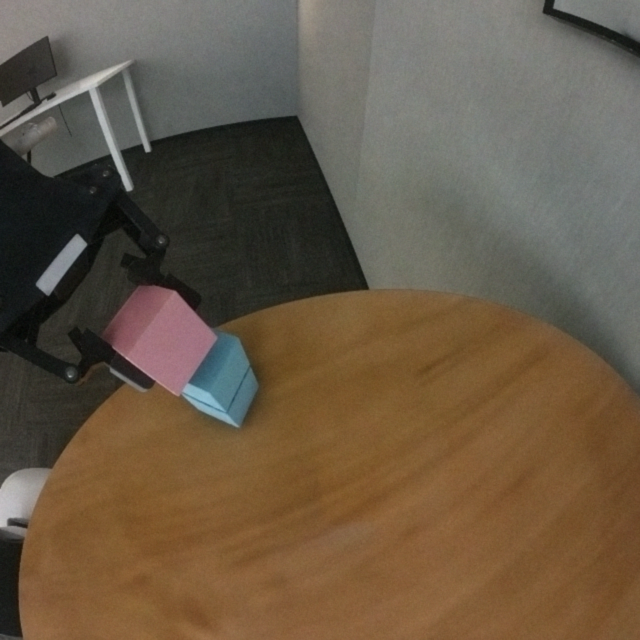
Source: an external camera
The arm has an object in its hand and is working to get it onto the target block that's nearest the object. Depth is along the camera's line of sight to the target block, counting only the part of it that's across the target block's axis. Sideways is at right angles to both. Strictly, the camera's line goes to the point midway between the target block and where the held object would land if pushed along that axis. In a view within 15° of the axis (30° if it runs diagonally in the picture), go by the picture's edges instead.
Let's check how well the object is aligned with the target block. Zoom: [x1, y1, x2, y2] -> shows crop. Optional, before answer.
[100, 300, 260, 460]
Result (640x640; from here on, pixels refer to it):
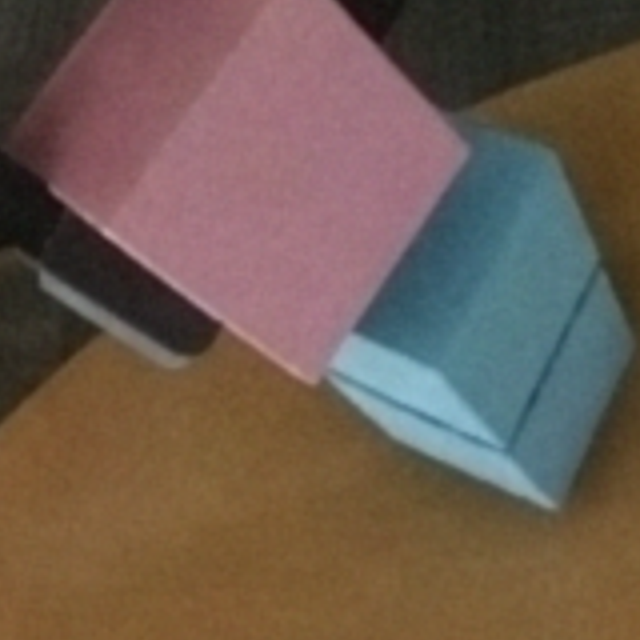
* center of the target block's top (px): (387, 211)
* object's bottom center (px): (318, 225)
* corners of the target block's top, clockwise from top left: (351, 69), (557, 147), (435, 375), (226, 274)
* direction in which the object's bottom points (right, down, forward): [0.31, 0.59, 0.74]
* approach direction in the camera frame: [-0.02, 0.54, 0.84]
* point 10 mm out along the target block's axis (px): (359, 170)
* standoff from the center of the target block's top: 7.2 mm
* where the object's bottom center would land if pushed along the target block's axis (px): (341, 253)
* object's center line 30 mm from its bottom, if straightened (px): (204, 78)
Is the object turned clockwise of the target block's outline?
Yes.
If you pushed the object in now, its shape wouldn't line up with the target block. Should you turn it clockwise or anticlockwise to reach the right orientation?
Turn it anticlockwise.
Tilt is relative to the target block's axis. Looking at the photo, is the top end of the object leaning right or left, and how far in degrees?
Left, 9°
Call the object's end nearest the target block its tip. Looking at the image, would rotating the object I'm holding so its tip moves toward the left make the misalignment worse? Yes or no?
No
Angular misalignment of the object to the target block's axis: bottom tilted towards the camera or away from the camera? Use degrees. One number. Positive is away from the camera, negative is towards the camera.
-18
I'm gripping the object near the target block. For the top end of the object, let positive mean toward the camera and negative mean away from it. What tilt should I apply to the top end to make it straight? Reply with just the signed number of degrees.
18
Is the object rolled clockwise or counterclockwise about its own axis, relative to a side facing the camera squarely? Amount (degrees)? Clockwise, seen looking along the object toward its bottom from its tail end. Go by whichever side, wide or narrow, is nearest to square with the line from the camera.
counterclockwise, 8 degrees
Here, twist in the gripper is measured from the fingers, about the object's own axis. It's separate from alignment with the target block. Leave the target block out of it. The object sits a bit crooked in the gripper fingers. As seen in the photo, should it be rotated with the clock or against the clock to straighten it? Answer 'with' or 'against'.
against
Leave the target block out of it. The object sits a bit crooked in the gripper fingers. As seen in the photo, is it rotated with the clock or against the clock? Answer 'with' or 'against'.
with
